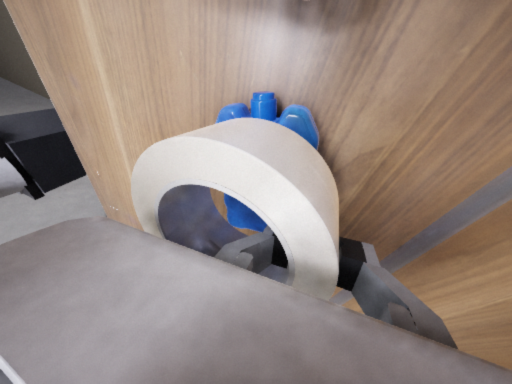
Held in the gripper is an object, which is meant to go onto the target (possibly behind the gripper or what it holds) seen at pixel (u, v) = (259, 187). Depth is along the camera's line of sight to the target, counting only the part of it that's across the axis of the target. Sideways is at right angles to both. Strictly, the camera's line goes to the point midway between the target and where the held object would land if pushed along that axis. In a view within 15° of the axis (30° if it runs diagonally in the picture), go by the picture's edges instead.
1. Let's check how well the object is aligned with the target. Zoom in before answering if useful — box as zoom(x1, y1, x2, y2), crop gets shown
zoom(100, 0, 380, 280)
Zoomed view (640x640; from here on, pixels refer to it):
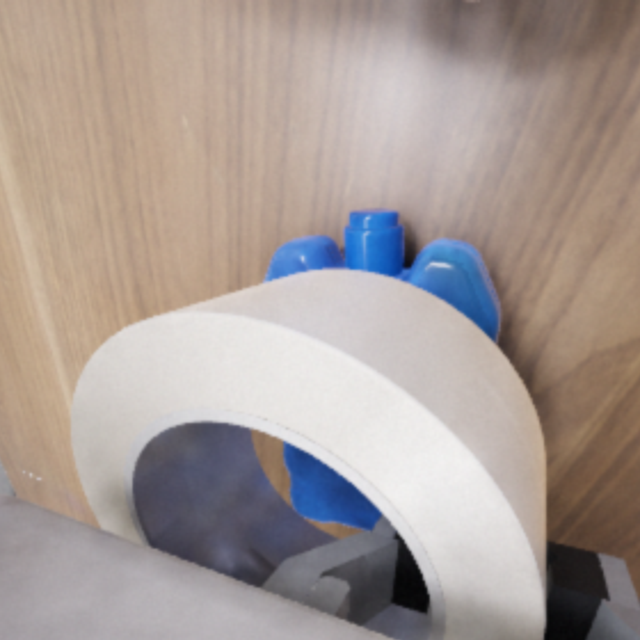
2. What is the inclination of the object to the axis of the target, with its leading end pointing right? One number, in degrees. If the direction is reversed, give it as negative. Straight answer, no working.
4
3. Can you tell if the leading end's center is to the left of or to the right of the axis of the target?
right
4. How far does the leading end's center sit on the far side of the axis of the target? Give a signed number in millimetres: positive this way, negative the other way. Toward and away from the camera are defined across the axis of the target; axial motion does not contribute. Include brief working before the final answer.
Leading end at (350, 458), target at (363, 428)
Gap along the axis ≈ 29.2 mm
Pushed straight on, it lands at (377, 414)
Its miss has a component of 19.0 px to the near side
Scale that way ≈ 2.03 px/mm
Offset = 19.0 / 2.03 = 9.4 mm
Answer: -9.4
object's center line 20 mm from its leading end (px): (322, 495)
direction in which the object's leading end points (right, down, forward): [0.38, -0.48, 0.79]
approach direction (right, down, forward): [0.34, -0.55, 0.76]
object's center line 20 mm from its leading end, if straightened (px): (325, 499)
